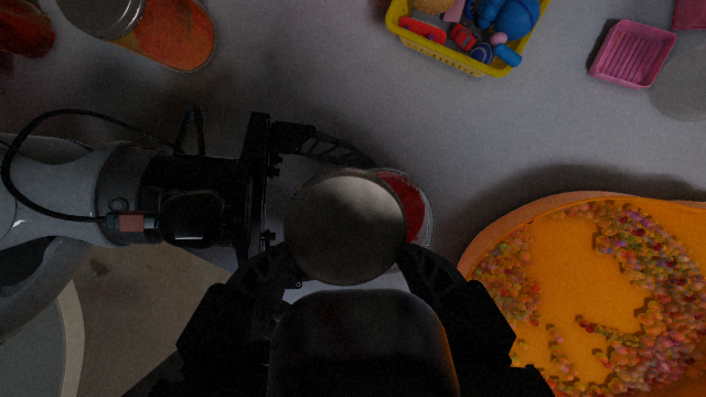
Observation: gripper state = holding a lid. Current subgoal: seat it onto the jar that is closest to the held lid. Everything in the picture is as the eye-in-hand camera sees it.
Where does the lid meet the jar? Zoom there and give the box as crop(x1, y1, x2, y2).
crop(230, 90, 500, 360)
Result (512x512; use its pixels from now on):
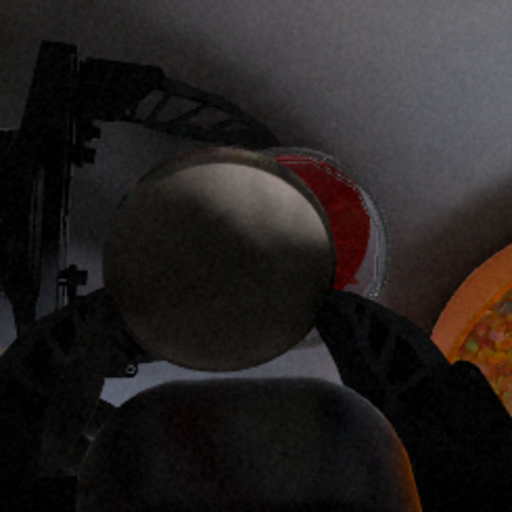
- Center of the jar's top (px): [285, 253]
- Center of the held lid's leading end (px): [220, 261]
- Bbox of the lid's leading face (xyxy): [103, 147, 333, 361]
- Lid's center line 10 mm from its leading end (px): [221, 272]
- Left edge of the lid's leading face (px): [104, 266]
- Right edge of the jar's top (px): [391, 257]
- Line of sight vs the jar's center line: 13.1 deg
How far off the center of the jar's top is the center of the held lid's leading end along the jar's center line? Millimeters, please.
Can't tell exactly from nearly end-on: probably 4 to 25 mm. A side view would help.
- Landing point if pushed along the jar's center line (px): [229, 250]
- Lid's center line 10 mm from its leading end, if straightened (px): [214, 268]
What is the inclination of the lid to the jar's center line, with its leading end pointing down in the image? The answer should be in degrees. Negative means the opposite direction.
-9.4
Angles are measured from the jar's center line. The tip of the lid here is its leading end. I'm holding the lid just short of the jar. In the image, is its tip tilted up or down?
Up
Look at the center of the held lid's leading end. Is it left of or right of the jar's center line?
Left
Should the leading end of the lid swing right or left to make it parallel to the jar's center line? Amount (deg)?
Right, 12.3 deg
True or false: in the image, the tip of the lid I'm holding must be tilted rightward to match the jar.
True
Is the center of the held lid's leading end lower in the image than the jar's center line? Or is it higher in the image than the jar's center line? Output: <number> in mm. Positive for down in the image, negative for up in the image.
-0.5
